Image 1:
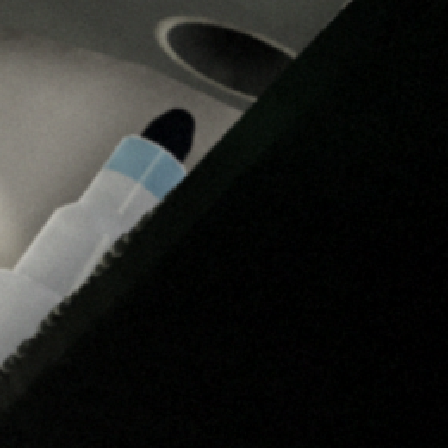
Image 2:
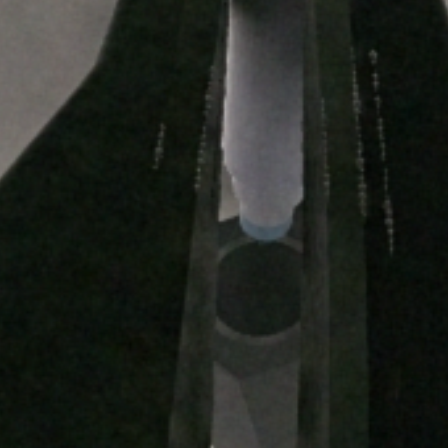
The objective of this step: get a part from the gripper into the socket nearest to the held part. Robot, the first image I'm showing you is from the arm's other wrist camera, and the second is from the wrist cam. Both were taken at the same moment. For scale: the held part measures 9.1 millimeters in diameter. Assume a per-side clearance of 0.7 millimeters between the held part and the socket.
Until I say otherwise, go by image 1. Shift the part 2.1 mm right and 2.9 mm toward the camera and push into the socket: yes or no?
No. Tilt the part's back end 9.2 deg right and 4.7 deg away from the camera, pivoting on its leading end. Then make that move, and guide it straight in.
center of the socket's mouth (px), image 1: (242,64)
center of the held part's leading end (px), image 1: (185,113)
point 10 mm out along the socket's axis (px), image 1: (181,202)
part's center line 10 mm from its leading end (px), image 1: (104,232)
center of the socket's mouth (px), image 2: (261,287)
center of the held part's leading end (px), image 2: (263,238)
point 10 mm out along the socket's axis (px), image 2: (247,238)
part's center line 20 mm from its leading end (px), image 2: (274,129)
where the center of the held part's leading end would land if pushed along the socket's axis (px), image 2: (268,255)
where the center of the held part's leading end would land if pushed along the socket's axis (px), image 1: (207,66)
